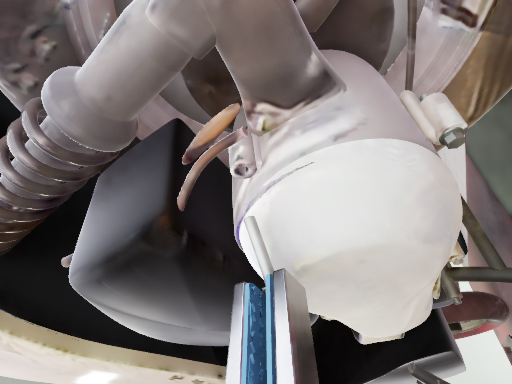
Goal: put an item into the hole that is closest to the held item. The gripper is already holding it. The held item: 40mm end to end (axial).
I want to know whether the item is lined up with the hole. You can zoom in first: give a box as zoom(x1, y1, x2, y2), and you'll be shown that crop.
zoom(160, 130, 330, 300)
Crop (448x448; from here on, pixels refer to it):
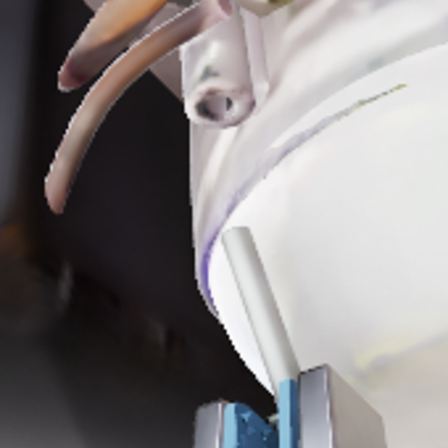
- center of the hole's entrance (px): (220, 108)
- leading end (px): (233, 230)
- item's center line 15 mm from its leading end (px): (260, 305)
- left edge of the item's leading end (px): (218, 235)
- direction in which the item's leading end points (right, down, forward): [-0.33, -0.89, 0.33]
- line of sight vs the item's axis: 75 degrees
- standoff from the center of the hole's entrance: 30.1 mm
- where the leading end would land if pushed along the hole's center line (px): (223, 109)
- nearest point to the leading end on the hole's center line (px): (230, 228)

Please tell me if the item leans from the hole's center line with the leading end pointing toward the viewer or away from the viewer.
toward

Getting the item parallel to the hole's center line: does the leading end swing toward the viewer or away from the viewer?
away

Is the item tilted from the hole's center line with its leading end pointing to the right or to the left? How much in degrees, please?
left, 14 degrees
